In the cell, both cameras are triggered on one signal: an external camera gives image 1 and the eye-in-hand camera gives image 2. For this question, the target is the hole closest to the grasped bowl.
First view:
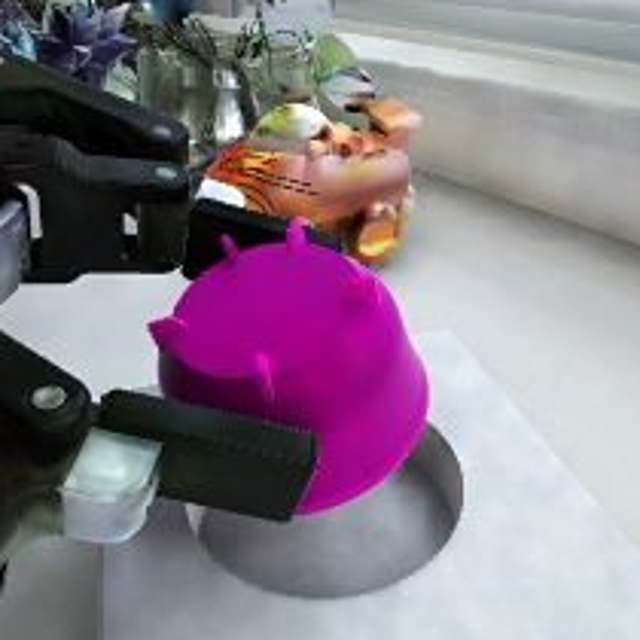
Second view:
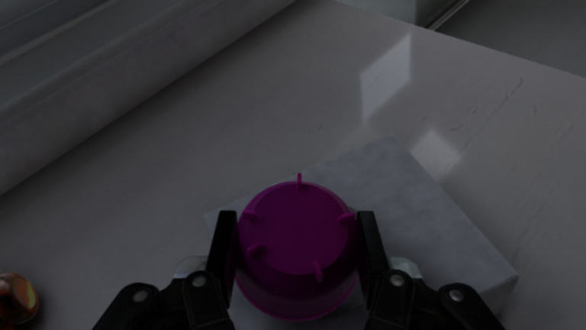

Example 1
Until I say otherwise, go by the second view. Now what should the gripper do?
Tilt the grasped bowl's top 9° left and 12° farther from the camera, pivoting on its leading end. Move the grasped bowl 10.9 mm right and 3.9 mm farther from the camera. Then slide it straight in.
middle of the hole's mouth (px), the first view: x=325, y=475
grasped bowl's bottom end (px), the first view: x=301, y=401
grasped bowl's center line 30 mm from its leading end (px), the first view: x=266, y=308
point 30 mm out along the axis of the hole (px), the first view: x=321, y=372
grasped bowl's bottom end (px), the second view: x=295, y=254
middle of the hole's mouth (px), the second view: x=319, y=254
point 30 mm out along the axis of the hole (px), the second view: x=311, y=221
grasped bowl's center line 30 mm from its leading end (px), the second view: x=298, y=227
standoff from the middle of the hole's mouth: 13.6 mm
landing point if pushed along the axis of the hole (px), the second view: x=300, y=268
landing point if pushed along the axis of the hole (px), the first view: x=303, y=444
